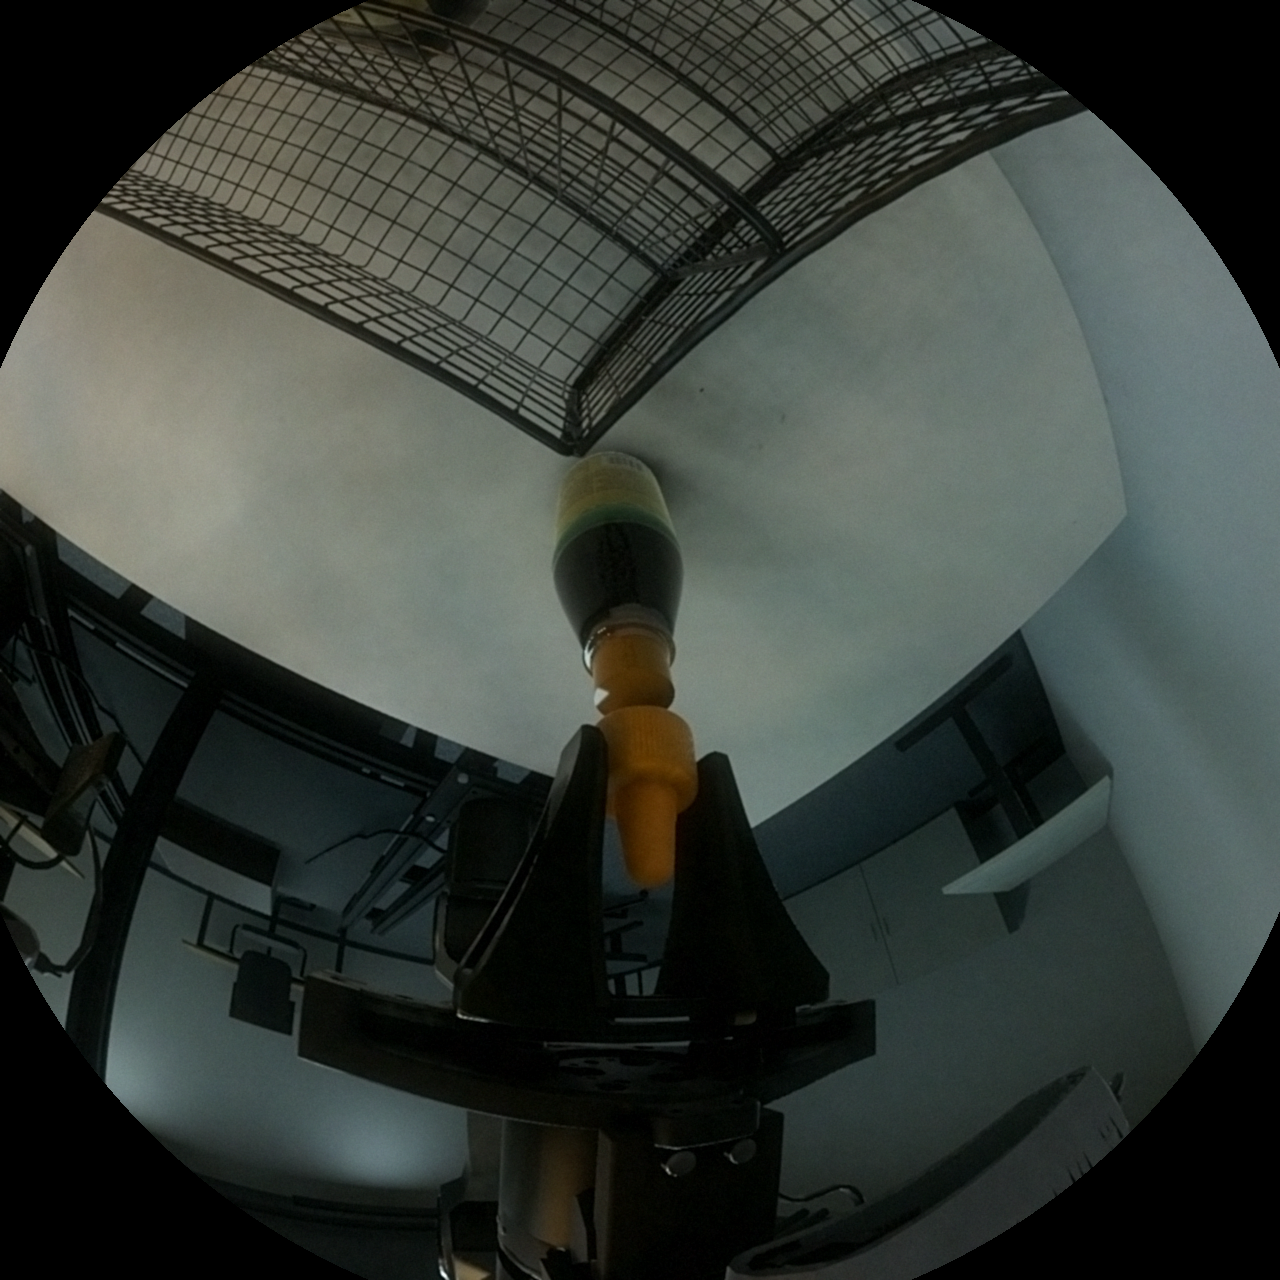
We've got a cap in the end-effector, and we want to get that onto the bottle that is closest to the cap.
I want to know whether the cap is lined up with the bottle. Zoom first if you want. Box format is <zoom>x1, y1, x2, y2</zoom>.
<zoom>420, 560, 820, 960</zoom>
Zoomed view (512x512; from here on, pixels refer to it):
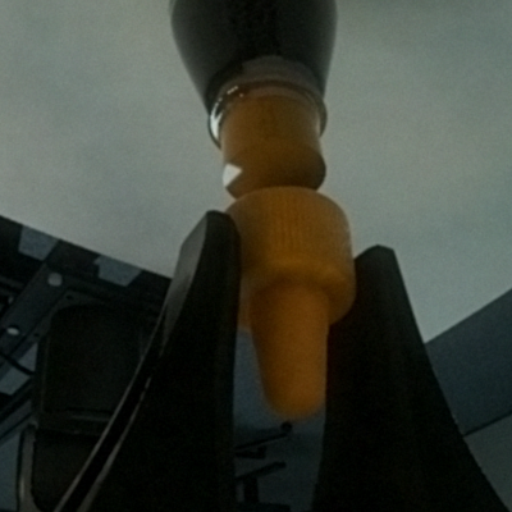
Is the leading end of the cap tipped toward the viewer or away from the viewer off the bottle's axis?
away
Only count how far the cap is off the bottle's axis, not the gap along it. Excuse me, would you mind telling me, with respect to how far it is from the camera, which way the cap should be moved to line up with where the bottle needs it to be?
Nearer the camera
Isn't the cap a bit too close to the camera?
No
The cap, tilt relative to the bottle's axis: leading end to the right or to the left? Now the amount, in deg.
right, 2.5°
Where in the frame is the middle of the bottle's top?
(275, 176)
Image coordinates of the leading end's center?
(282, 232)
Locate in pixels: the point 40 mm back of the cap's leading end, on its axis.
(294, 387)
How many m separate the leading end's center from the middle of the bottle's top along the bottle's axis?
0.0136 m
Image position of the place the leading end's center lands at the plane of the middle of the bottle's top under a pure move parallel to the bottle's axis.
(276, 188)
